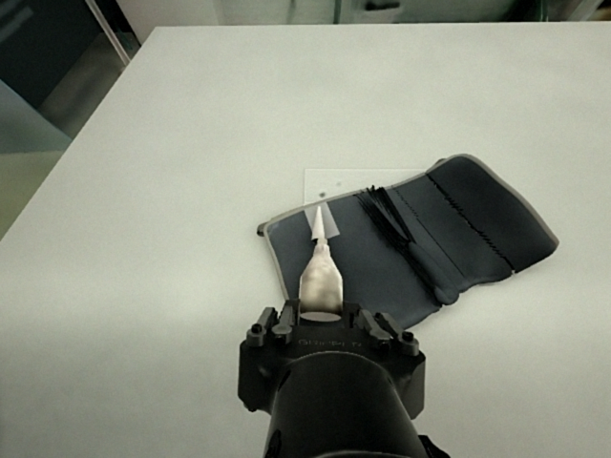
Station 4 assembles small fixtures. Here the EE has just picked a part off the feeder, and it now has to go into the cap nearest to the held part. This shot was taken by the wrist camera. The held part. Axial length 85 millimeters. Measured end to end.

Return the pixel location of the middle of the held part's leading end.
[322, 240]
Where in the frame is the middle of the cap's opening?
[318, 241]
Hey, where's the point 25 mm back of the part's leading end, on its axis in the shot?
[321, 259]
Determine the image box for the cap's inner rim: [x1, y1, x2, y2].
[312, 238, 323, 243]
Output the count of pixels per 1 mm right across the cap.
0.8
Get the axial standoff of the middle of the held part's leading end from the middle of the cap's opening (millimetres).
1.6
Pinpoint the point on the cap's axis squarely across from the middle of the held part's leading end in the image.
[318, 242]
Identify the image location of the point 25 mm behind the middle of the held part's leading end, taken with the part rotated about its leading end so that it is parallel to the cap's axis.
[321, 260]
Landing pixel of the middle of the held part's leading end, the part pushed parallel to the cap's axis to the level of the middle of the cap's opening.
[322, 239]
